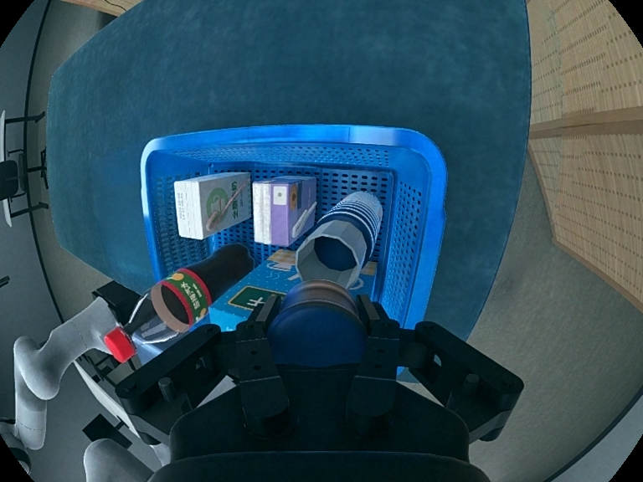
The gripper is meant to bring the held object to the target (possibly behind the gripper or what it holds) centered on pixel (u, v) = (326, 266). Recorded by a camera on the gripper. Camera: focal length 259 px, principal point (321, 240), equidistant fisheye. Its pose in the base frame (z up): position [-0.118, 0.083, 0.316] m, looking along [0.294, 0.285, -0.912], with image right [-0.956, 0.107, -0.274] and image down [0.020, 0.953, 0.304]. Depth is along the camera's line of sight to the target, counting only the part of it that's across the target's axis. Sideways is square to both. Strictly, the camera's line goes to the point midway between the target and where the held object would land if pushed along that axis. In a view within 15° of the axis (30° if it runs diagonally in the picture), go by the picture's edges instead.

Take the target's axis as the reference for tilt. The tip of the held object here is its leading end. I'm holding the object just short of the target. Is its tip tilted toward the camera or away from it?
Away from the camera.

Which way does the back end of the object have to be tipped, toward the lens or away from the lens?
Away from the lens

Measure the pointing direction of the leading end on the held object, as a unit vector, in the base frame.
[0.27, 0.11, -0.96]

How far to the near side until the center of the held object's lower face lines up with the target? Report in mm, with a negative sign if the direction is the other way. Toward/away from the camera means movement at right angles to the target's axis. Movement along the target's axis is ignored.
24.4

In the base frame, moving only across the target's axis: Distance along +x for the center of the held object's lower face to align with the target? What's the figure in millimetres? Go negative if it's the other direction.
-3.5

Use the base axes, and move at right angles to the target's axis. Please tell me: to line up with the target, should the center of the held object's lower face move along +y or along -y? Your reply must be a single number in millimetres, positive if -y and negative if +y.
26.6

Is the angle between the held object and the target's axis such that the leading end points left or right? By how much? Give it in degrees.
10° left

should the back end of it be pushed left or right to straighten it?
left
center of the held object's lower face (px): (318, 316)
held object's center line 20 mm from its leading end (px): (317, 333)
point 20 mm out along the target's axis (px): (316, 280)
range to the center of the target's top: 15.5 cm
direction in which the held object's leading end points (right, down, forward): [0.02, -0.18, 0.98]
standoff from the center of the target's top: 14.5 mm
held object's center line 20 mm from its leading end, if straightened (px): (308, 336)
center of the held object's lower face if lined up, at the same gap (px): (319, 276)
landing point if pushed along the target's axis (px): (325, 303)
